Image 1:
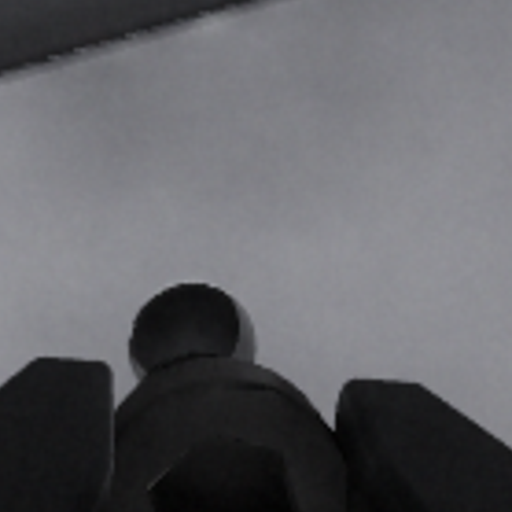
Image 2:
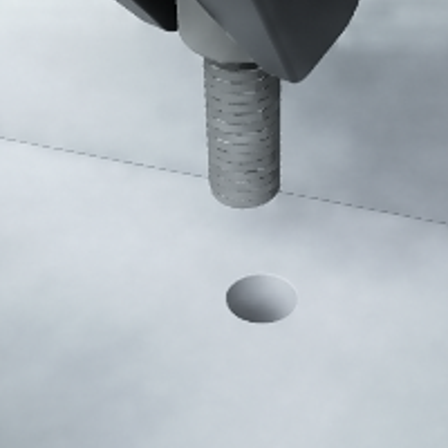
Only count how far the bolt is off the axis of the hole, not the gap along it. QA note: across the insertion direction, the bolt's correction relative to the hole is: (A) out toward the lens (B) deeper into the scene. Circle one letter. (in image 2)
B

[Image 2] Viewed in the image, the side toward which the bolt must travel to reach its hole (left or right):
Right
